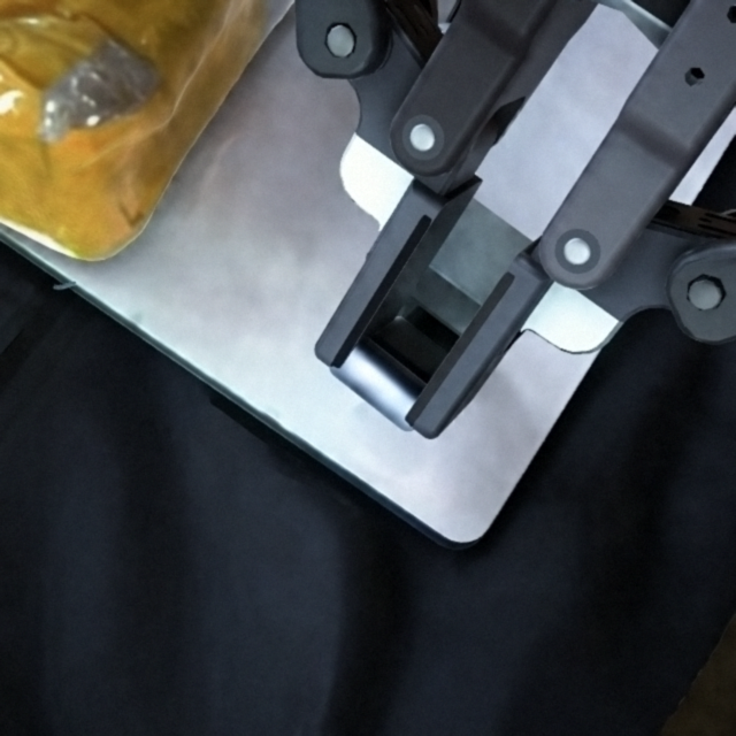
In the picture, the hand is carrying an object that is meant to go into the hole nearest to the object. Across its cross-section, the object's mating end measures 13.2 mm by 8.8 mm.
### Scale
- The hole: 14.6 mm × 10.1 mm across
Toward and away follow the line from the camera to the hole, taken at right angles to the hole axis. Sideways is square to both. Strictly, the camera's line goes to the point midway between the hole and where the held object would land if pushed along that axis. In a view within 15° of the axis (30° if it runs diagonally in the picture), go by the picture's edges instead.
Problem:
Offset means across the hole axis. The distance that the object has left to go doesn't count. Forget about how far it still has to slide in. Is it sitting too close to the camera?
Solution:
Yes

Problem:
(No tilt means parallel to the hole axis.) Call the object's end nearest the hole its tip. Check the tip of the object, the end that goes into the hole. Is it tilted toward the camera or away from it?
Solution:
Away from it

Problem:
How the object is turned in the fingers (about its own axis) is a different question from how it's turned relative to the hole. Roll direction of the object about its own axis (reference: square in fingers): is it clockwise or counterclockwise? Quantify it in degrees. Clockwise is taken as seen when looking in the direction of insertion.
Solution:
Clockwise, 2 deg

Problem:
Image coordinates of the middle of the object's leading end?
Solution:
[413, 349]

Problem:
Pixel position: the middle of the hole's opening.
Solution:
[429, 336]

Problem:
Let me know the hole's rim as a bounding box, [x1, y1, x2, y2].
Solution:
[392, 299, 469, 373]

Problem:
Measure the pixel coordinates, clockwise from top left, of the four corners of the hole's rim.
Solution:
[411, 299], [469, 343], [448, 373], [392, 331]

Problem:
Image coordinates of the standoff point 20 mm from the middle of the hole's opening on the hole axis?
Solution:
[382, 389]

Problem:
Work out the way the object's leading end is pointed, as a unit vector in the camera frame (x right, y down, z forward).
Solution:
[0.30, -0.27, 0.91]

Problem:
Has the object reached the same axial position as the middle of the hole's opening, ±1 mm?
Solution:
No

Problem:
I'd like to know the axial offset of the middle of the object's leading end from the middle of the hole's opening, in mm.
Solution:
10.9 mm

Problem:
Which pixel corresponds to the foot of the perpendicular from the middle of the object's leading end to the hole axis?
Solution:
[404, 364]

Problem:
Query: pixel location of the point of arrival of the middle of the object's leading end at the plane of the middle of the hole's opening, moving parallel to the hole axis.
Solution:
[438, 321]

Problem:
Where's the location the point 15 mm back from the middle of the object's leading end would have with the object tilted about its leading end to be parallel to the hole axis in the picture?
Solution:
[375, 391]
